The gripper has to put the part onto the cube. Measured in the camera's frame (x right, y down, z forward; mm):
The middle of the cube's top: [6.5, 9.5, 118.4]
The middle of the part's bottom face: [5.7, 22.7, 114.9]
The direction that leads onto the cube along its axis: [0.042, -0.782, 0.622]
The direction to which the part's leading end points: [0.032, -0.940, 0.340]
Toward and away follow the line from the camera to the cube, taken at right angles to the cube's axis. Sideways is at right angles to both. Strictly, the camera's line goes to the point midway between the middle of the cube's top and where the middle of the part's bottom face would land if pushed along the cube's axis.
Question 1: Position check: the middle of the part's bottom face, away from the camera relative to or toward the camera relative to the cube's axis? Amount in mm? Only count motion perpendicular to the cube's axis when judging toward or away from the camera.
Away, 5.4 mm
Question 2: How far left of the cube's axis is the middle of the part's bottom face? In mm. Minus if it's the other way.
0.4
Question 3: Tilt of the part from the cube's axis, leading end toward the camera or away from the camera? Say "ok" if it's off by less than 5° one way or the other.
Toward
